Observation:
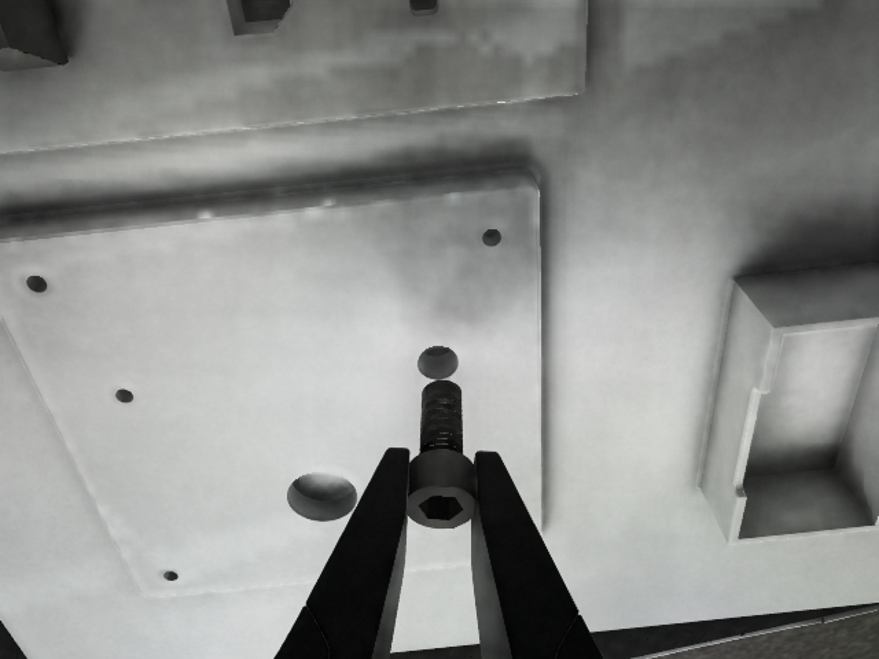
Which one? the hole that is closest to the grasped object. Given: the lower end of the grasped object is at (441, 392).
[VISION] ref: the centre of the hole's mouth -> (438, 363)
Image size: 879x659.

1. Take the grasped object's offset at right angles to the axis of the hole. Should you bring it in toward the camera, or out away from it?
Out away from it

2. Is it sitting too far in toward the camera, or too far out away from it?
Too far in toward the camera

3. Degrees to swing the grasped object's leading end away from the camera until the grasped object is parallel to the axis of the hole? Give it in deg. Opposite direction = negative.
6

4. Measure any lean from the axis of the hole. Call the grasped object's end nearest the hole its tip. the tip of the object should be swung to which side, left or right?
left

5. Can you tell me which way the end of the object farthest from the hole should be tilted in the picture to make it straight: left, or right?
Right
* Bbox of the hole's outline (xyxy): [417, 346, 458, 379]
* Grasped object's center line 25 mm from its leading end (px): (441, 492)
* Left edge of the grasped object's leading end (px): (421, 393)
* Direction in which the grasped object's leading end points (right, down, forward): [0.01, -0.64, 0.77]
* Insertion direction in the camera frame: [-0.06, -0.55, 0.83]
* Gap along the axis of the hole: 13 mm
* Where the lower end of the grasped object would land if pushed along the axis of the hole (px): (438, 356)
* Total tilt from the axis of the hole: 7 deg
